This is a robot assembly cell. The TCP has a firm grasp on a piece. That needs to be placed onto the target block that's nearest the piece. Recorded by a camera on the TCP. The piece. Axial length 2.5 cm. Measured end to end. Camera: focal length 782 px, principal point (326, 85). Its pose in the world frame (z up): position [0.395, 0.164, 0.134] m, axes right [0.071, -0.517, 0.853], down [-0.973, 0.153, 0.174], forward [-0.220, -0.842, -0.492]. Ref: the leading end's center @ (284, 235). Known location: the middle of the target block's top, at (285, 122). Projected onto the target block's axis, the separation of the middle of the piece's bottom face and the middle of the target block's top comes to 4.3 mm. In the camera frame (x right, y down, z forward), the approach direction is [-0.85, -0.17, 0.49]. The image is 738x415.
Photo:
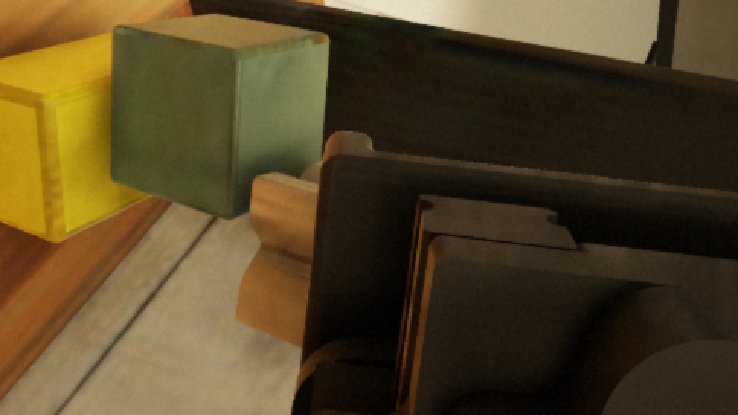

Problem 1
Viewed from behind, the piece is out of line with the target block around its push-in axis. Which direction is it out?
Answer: Clockwise
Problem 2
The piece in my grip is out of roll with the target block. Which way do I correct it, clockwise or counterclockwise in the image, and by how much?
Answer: Counterclockwise, by 7°.
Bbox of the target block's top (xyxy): [230, 33, 333, 224]
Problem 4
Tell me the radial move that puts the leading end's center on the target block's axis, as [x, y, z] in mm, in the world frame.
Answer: [19.0, -4.8, 0.0]
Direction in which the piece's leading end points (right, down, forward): [-0.85, -0.18, 0.49]
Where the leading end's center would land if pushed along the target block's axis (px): (264, 228)
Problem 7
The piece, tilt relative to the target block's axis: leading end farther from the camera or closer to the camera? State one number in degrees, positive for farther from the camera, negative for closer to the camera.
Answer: 0
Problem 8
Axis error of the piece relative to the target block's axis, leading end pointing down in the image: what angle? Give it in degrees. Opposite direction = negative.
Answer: 0
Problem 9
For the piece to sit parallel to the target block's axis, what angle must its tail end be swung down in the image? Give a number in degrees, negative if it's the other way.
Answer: 0
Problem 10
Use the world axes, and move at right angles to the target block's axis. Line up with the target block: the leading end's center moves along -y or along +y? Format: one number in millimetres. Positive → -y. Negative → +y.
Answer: +5
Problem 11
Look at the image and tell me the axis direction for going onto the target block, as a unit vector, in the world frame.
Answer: [0.00, 0.00, -1.00]
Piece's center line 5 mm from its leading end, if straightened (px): (307, 242)
